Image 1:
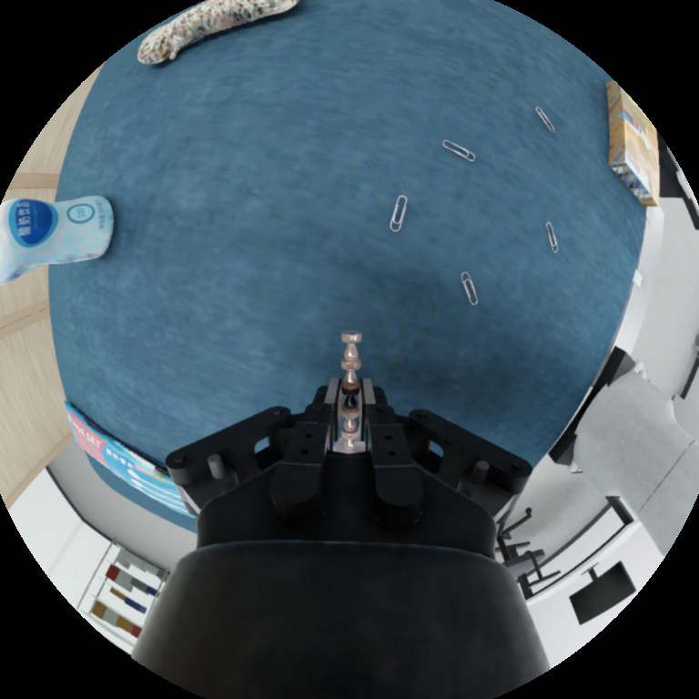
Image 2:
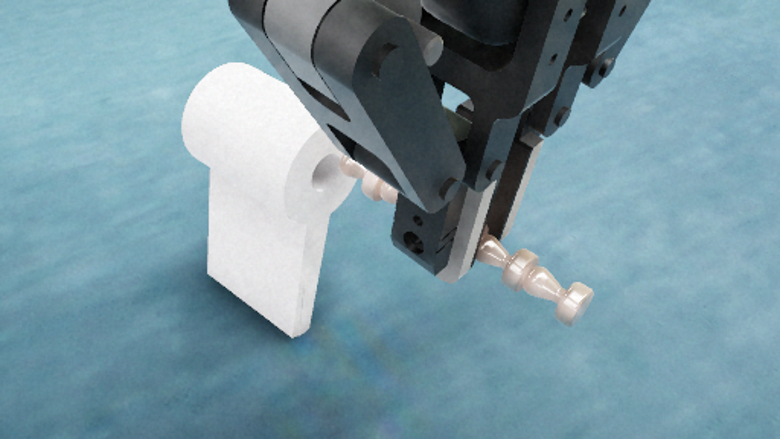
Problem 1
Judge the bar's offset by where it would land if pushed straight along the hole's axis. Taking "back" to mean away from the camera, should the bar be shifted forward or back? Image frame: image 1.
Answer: back
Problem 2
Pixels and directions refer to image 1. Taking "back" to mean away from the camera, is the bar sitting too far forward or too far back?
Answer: too far forward
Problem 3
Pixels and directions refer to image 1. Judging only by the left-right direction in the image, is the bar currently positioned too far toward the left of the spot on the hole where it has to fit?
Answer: Yes
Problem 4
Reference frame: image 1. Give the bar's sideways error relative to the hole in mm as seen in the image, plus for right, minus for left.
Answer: -6 mm
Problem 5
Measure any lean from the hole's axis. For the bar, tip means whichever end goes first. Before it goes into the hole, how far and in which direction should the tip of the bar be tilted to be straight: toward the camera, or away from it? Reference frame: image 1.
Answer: 3° away from the camera
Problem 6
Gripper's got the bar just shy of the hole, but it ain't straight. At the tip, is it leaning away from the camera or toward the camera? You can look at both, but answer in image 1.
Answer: Toward
